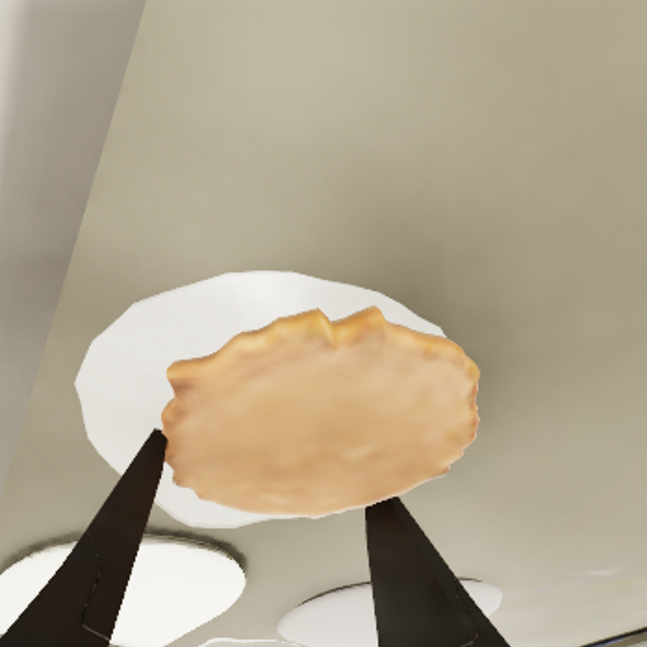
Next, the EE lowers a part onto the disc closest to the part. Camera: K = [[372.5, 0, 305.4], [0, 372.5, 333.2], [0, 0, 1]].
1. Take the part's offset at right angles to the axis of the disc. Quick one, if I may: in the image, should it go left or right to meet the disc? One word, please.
left
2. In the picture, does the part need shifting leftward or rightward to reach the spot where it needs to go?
It needs shifting leftward.
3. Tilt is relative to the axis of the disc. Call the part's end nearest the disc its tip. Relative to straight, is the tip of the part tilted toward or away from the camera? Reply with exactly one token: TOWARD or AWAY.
TOWARD
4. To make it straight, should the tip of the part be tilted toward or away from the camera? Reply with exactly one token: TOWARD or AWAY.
AWAY
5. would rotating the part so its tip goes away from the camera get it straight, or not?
yes
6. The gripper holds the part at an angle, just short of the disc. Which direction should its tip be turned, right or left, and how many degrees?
Left, 2 degrees
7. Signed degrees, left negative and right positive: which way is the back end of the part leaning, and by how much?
-2°
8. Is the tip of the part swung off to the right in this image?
Yes.
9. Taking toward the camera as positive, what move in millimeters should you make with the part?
-22 mm
